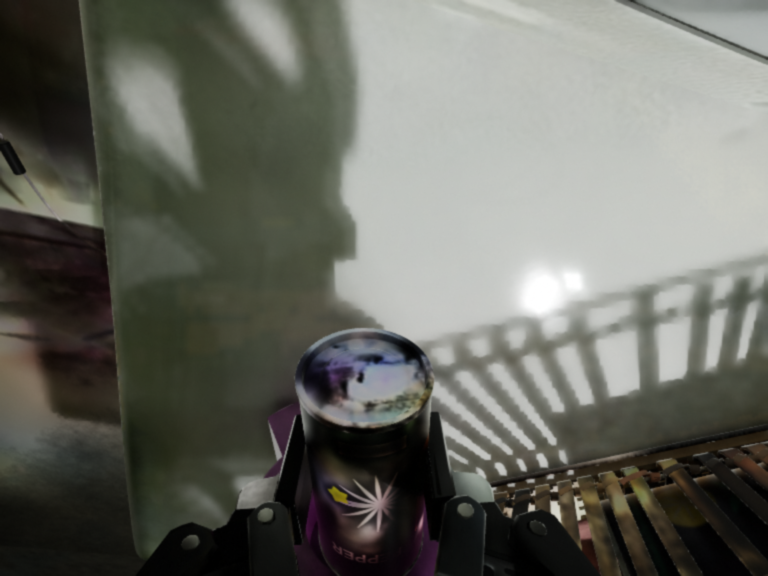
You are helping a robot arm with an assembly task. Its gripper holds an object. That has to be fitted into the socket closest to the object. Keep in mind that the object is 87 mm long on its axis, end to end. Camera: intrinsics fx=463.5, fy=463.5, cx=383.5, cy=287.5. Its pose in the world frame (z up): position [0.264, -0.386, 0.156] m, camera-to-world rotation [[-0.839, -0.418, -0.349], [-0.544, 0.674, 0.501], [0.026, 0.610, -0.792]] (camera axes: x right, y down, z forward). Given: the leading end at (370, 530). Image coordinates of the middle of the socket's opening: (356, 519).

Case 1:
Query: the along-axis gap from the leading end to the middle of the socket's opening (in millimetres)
5
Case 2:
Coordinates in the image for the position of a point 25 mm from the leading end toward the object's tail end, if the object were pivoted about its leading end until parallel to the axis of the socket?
(370, 498)
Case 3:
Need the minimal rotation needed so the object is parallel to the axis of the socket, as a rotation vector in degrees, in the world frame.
[-4, -2, -1]
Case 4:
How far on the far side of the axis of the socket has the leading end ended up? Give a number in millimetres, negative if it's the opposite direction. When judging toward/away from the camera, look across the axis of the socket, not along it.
-7
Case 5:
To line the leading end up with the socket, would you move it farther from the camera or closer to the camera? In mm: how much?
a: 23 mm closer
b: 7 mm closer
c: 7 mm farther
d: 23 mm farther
c
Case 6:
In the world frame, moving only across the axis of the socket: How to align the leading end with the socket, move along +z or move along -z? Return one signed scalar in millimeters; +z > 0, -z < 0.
-7
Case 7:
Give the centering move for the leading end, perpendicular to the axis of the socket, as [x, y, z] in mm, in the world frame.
[5.1, 3.2, -7.0]
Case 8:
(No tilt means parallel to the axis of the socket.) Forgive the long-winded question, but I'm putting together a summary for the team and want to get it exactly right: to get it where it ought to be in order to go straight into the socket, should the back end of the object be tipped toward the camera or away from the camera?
Toward
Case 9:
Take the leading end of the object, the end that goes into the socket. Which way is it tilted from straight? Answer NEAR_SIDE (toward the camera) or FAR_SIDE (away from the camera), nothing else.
NEAR_SIDE
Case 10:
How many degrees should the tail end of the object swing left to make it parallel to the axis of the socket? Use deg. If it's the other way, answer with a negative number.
-1
